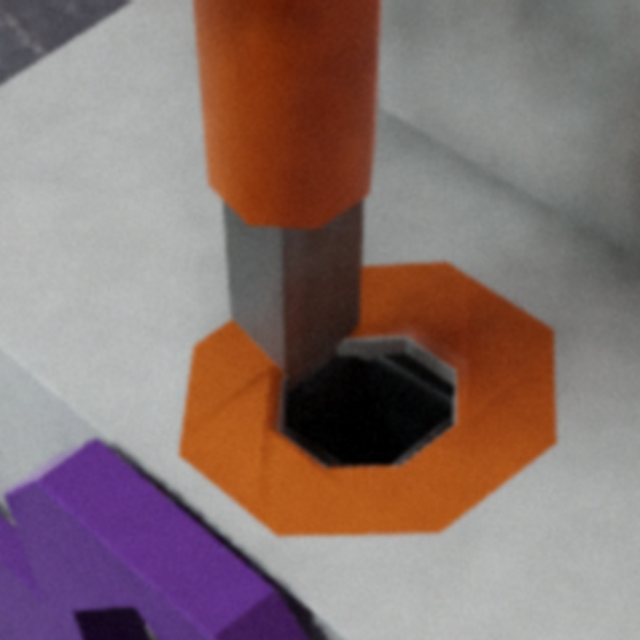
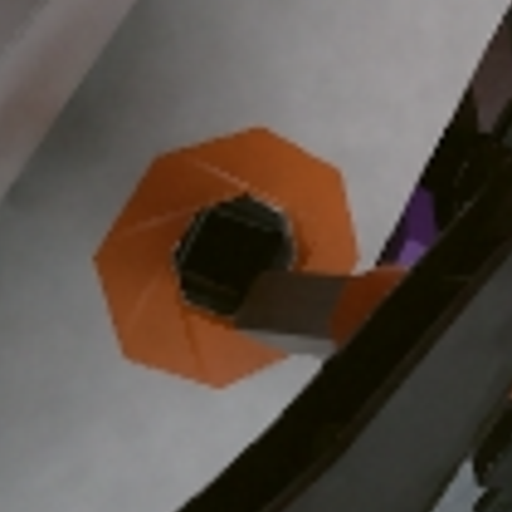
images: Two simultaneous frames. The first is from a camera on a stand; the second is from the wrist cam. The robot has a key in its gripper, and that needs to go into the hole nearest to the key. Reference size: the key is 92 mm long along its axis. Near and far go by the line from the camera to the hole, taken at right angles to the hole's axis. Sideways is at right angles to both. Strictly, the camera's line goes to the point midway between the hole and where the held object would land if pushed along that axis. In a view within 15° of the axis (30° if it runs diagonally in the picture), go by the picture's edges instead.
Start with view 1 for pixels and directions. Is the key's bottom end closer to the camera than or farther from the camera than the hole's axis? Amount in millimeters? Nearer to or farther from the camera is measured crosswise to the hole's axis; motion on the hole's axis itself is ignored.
2 mm farther

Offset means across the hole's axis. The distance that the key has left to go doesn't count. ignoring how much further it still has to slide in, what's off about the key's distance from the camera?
it's too far

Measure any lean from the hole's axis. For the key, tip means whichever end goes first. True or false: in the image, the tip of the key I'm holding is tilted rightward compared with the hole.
False

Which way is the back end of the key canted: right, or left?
It's canted right.

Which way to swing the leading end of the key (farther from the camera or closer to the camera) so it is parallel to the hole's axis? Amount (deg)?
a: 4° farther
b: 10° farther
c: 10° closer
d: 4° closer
c

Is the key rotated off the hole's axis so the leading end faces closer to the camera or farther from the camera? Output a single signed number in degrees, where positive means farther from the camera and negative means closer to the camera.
10
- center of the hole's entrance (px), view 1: [366, 392]
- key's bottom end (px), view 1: [295, 340]
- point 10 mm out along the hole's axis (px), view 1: [357, 308]
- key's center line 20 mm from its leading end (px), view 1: [292, 184]
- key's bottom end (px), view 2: [259, 310]
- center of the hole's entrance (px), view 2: [241, 257]
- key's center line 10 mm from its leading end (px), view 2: [309, 314]
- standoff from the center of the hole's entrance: 5 mm
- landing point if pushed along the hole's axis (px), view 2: [240, 301]
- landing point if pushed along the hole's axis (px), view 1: [301, 382]
